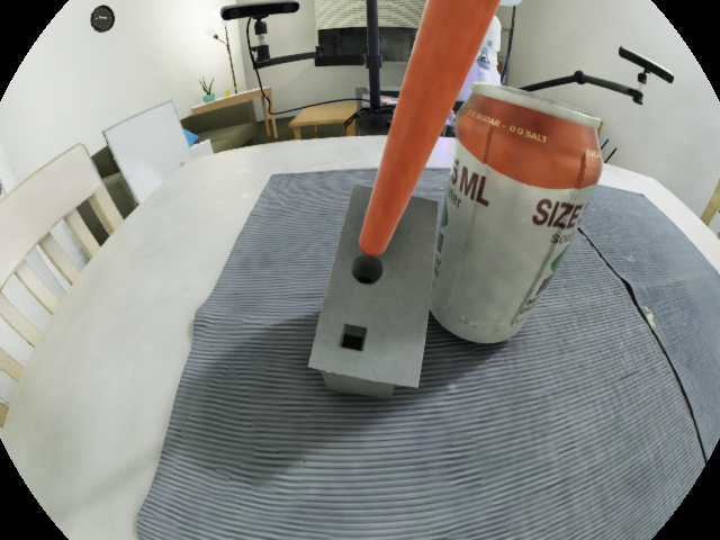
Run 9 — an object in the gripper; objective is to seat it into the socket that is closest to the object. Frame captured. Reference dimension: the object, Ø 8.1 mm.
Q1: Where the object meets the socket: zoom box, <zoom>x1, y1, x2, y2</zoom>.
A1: <zoom>280, 200, 430, 350</zoom>
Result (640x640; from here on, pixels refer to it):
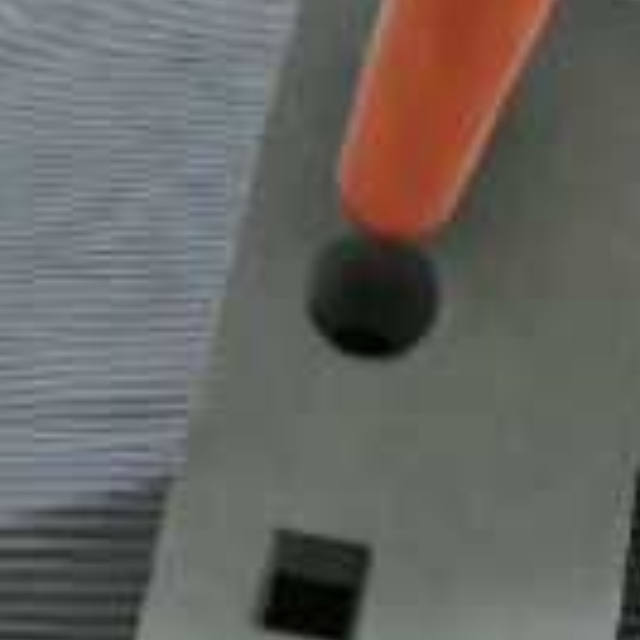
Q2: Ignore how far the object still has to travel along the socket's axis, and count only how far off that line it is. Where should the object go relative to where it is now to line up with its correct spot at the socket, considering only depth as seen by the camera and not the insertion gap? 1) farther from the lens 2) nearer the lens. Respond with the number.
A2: 2
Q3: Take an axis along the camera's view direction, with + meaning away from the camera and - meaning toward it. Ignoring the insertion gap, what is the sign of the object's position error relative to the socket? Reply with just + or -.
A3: +
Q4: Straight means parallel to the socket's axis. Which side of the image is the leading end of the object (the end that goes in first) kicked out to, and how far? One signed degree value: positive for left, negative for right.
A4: 4.7°
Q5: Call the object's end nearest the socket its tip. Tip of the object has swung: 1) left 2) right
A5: 1
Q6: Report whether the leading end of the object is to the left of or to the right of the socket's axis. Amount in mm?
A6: Right, 0.1 mm
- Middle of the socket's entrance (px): (372, 293)
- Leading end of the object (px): (393, 190)
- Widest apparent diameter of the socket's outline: 137 px
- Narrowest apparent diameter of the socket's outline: 125 px
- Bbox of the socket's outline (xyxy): [304, 232, 440, 357]
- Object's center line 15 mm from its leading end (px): (438, 70)
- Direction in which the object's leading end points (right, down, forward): [-0.13, 0.37, 0.92]
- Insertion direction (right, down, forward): [-0.05, 0.38, 0.92]
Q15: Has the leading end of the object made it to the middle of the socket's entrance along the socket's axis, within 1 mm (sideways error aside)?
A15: No
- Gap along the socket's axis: 7.9 mm
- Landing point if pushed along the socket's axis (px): (384, 239)
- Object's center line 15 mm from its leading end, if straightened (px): (416, 67)
